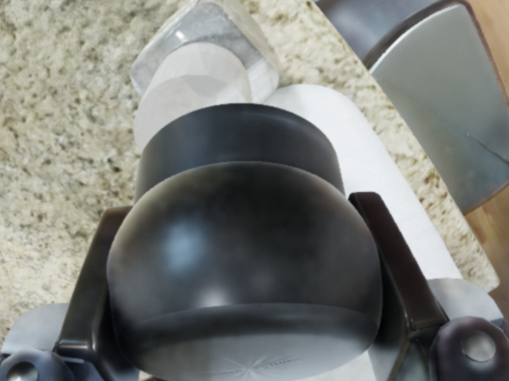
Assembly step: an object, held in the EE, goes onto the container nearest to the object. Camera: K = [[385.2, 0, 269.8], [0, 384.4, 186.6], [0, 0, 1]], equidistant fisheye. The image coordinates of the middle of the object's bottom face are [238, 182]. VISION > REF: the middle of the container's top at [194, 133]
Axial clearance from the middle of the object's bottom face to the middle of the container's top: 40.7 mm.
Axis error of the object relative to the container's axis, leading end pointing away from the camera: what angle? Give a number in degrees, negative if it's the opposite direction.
-14

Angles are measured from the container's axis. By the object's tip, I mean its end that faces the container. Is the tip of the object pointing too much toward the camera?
Yes

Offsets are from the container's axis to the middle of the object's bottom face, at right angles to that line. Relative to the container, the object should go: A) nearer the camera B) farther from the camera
B

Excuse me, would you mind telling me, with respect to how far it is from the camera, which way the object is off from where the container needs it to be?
Too near the camera

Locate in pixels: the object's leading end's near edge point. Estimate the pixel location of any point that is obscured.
[250, 101]

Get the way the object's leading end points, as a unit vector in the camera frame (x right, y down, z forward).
[-0.09, -0.76, 0.64]

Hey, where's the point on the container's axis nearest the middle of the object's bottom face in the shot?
[183, 209]

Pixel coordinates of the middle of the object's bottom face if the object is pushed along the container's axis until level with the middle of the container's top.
[234, 111]

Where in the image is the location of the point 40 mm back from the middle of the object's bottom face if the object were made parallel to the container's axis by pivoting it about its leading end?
[248, 327]
